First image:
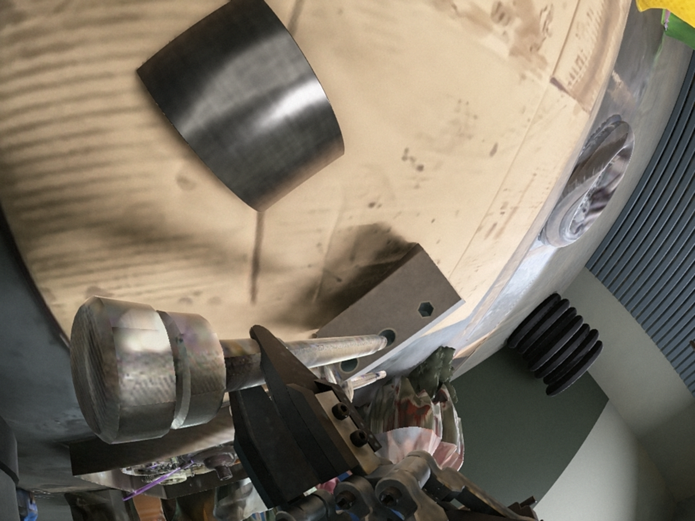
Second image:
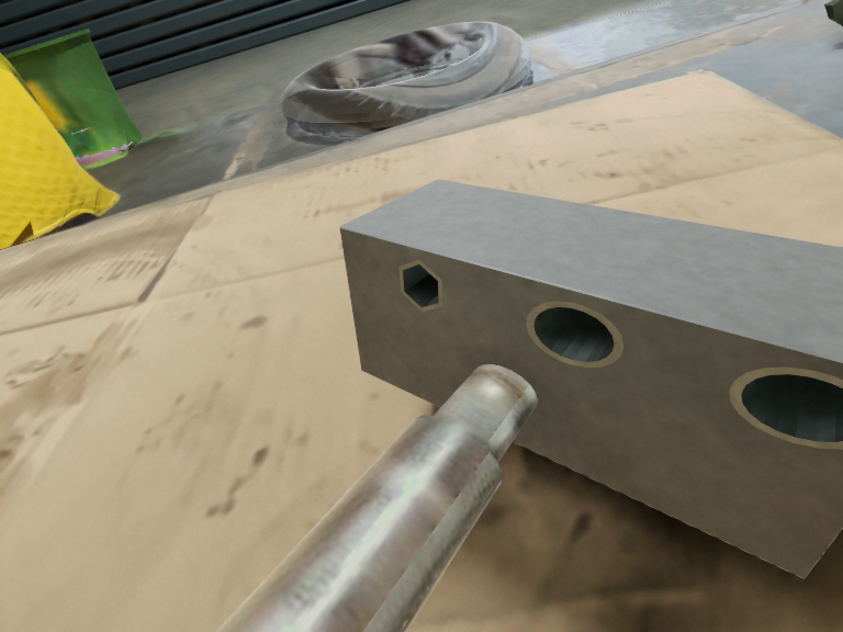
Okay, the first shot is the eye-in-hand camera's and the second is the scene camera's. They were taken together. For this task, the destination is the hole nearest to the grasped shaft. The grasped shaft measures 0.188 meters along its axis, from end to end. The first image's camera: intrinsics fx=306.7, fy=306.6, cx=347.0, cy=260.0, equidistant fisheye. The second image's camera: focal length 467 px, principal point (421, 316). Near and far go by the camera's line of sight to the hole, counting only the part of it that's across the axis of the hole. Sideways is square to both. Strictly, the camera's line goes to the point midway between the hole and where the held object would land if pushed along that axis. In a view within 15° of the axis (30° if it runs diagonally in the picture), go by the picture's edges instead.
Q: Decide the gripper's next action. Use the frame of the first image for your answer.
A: Move the grasped shaft 2.7 mm toward the top of the picture and 3.7 mm to the far side. Then slide it straight in.
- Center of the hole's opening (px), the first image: (386, 338)
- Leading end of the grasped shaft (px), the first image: (379, 343)
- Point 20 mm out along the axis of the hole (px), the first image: (377, 339)
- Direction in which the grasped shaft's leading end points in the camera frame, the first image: [0.45, 0.18, 0.87]
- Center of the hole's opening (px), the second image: (572, 334)
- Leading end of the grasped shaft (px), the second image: (505, 387)
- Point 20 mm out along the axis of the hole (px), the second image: (531, 388)
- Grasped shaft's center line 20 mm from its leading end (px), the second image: (441, 468)
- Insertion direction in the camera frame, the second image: [0.59, -0.47, 0.66]
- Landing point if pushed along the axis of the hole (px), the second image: (563, 316)
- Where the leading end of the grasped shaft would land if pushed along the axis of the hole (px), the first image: (390, 340)
